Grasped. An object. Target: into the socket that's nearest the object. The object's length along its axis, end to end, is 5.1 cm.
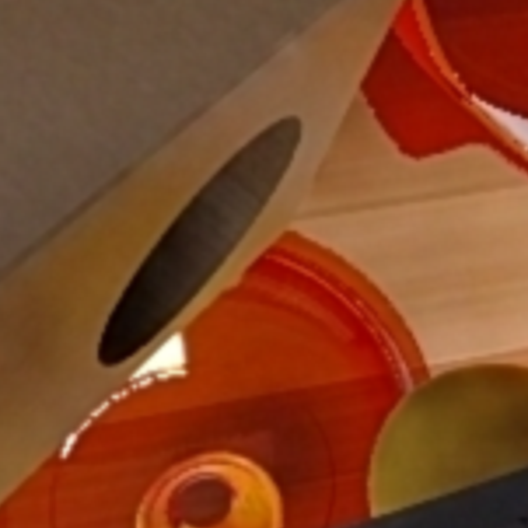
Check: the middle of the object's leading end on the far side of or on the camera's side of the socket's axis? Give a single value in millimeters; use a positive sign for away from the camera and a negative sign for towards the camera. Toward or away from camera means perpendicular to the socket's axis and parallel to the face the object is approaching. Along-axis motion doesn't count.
-4.7
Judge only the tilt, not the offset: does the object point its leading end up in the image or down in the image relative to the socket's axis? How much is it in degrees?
4.2 degrees up
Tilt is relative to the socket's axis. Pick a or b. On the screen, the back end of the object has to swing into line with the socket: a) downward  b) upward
b
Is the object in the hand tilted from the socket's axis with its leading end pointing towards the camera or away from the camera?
away
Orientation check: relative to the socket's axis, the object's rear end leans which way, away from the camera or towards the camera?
towards
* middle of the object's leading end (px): [402, 404]
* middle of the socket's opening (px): [200, 243]
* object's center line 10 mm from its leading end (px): [471, 467]
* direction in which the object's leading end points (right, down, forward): [-0.73, -0.63, 0.25]
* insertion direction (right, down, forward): [-0.79, -0.61, 0.07]
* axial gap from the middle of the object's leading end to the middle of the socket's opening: 28.4 mm
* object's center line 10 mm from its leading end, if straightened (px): [477, 462]
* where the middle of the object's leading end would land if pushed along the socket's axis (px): [192, 240]
